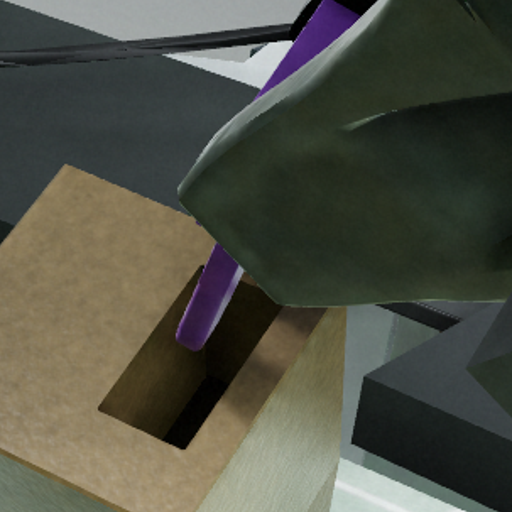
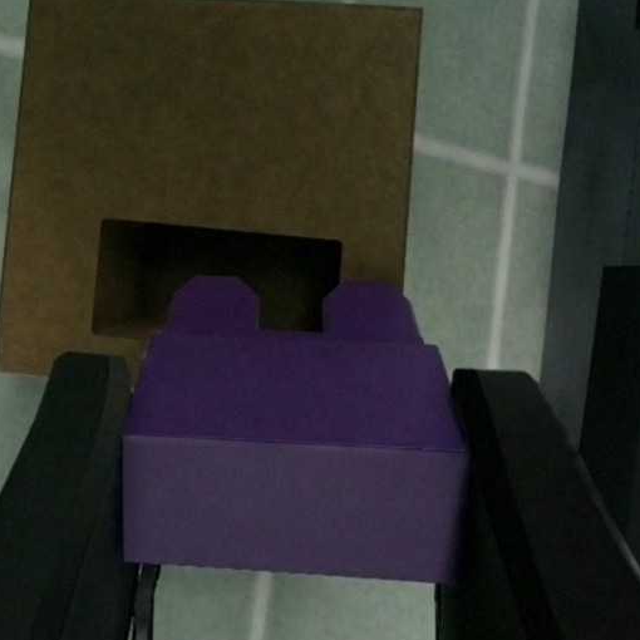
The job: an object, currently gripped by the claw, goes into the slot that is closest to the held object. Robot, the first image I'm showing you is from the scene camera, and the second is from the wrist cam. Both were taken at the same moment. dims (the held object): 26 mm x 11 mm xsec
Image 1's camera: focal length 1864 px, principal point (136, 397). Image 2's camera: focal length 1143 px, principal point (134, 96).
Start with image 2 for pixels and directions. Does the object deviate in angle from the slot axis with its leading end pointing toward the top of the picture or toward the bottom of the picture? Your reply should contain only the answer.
up
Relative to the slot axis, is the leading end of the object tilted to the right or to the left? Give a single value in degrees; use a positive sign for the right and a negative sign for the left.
-4
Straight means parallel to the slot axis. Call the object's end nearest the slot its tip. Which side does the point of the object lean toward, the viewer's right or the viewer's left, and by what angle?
The viewer's left, 4°
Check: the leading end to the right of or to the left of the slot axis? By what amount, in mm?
9.3 mm right
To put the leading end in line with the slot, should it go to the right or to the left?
left
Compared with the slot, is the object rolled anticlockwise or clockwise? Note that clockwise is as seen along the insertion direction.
anticlockwise
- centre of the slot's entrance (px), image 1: (193, 354)
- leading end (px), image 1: (221, 292)
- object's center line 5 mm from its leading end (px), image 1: (230, 272)
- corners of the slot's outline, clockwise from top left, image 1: (201, 263), (287, 300), (184, 451), (96, 409)
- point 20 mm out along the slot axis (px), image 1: (187, 266)
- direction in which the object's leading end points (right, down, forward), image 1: [-0.22, 0.49, 0.84]
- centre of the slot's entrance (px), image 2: (214, 288)
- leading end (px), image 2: (290, 292)
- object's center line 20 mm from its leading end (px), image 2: (291, 363)
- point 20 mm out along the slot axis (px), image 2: (187, 299)
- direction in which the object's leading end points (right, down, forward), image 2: [0.13, -0.18, 0.98]
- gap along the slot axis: 3.3 mm
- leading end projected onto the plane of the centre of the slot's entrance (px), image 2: (292, 291)
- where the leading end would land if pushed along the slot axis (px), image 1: (221, 306)
